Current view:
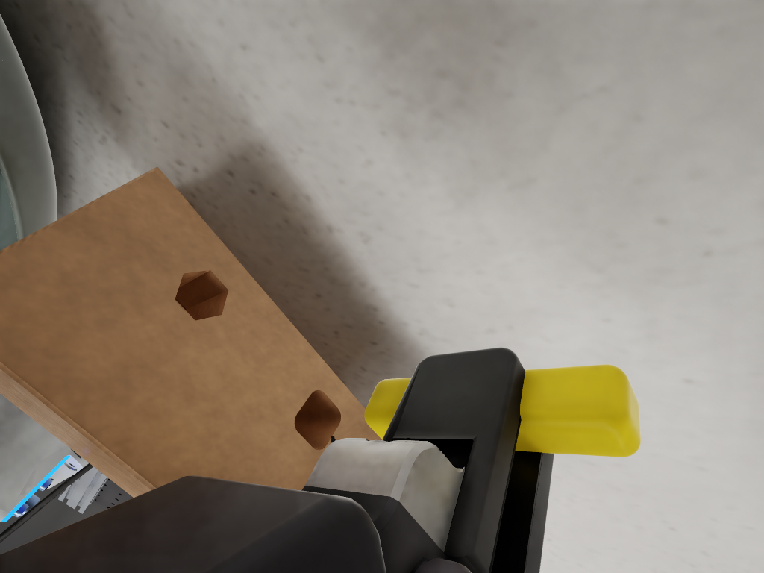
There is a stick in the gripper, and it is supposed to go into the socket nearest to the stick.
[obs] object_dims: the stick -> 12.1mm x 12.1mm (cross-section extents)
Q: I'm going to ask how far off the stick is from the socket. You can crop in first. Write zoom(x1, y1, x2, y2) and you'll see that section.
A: zoom(160, 133, 600, 573)
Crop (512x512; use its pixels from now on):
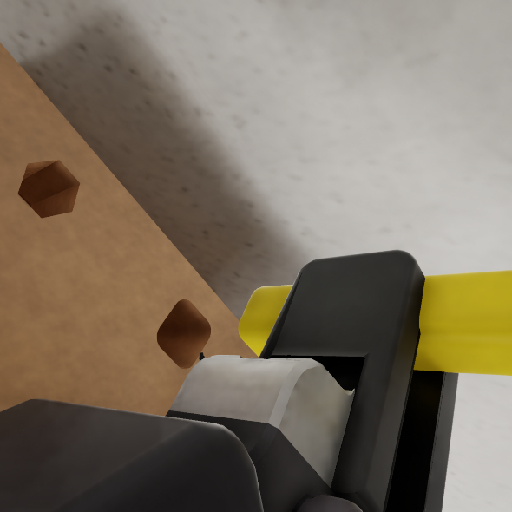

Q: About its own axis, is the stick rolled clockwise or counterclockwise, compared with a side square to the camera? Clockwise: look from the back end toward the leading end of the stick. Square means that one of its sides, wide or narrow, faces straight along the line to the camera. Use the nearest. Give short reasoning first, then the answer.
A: Across its leading end, its midline runs from [245, 348] to [265, 300]
Square to the camera, that would run from [256, 353] to [255, 295]
So it's rolled about 35° clockwise
=> Clockwise

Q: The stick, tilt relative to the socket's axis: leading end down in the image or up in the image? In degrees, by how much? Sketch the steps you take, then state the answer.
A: Leading end at [256, 323]
30 mm back along its center line: [394, 323]
If it were straight, that would be at [387, 321]
The difference has a component of 1.7 px down in the image
At about 6.43 px/mm, that's 1.7 / 6.43 = 0.3 mm
Its back end leans asin(0.3 / 30) = 1° that way, so its leading end points up in the image
=> Up, 1 deg

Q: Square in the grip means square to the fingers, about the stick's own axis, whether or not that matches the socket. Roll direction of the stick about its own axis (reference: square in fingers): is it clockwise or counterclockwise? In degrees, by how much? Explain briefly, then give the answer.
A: Across its leading end, its midline runs from [245, 348] to [265, 300]
Square in the fingers, that would run from [244, 347] to [267, 302]
So it's rolled about 5° counterclockwise
=> Counterclockwise, 5 deg

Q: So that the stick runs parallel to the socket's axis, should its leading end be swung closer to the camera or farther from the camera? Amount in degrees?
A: Farther, 5 deg

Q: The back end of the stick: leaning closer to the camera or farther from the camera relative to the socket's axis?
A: Farther

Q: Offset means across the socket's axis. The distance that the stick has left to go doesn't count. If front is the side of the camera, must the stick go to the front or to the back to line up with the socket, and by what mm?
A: To the back, 8.2 mm.

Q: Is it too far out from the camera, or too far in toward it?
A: Too far in toward the camera, 8.2 mm.

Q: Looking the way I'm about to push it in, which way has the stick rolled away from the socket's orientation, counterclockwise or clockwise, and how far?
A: Counterclockwise, 5°.

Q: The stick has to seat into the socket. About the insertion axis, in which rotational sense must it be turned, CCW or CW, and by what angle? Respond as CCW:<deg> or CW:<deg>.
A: CW:5
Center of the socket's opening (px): [185, 333]
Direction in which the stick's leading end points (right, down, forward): [-0.77, 0.19, 0.62]
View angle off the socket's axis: 37 deg
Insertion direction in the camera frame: [-0.71, 0.21, 0.67]
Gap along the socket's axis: 34.5 mm
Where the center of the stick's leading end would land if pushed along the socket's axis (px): [158, 325]
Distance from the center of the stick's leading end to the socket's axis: 8.4 mm
